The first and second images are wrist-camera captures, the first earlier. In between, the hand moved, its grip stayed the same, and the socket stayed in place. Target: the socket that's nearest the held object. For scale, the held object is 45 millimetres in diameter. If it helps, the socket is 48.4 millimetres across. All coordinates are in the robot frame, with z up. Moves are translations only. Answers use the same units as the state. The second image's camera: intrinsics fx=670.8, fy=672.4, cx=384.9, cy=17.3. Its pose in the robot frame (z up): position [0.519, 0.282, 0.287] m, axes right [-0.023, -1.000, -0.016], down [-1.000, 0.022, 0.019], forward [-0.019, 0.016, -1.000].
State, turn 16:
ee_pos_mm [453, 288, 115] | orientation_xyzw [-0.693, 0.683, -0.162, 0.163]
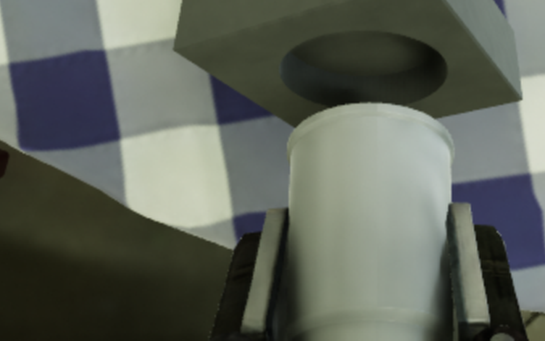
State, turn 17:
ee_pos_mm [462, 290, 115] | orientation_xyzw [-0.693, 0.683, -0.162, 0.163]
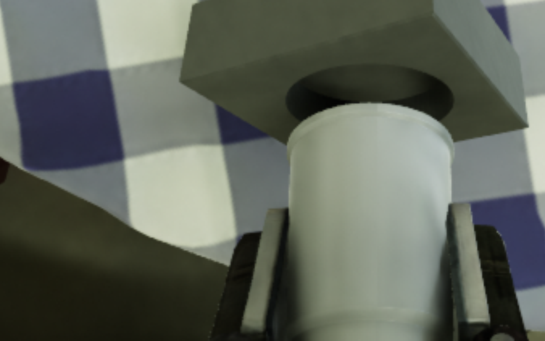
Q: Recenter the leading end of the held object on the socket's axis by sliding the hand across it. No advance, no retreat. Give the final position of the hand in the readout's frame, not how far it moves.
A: [460, 290, 112]

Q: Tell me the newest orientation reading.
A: [-0.693, 0.683, -0.162, 0.163]
